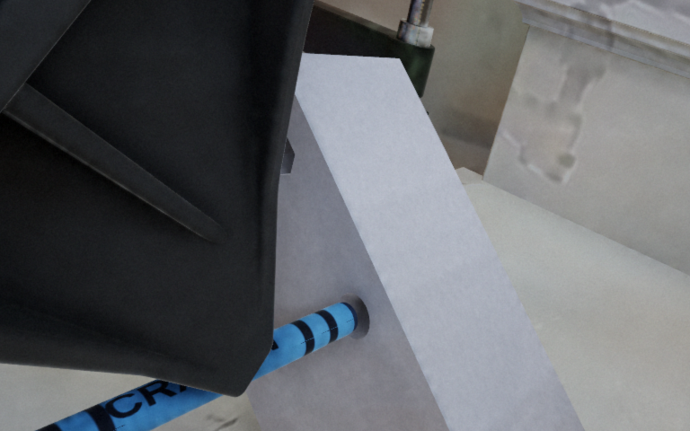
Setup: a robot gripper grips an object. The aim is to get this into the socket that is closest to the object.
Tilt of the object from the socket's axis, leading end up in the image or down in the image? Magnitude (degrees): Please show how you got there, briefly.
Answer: Leading end at [347, 316]
50 mm back along its center line: [145, 408]
If it were straight, that would be at [133, 389]
The difference has a component of 21.6 px down in the image
At about 5.65 px/mm, that's 21.6 / 5.65 = 3.8 mm
Its tail end leans asin(3.8 / 50) = 4° that way, so its leading end points up in the image
=> 4° up
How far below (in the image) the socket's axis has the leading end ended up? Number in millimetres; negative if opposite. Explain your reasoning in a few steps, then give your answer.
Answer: Leading end at [347, 316], socket at [353, 316]
Gap along the axis ≈ 1.9 mm
Pushed straight in, it lands at [353, 314]
Its miss has a component of 1.5 px up in the image
Scale that way ≈ 4.19 px/mm
Offset = 1.5 / 4.19 = 0.4 mm
=> -0.4
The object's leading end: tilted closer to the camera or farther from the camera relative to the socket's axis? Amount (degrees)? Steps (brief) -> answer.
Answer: If it were straight, the object would be seen about 53° from end-on
It's seen about 50° from end-on
Its tail end leans 53 - 50 = 3° closer to the camera, so its leading end points farther from the camera
=> 3° farther
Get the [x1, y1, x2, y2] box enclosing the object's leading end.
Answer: [336, 301, 359, 331]
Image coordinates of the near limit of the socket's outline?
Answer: [367, 311]
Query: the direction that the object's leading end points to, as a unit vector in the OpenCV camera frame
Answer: [0.59, -0.23, 0.77]
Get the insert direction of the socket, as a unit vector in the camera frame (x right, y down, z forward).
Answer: [0.65, -0.17, 0.74]
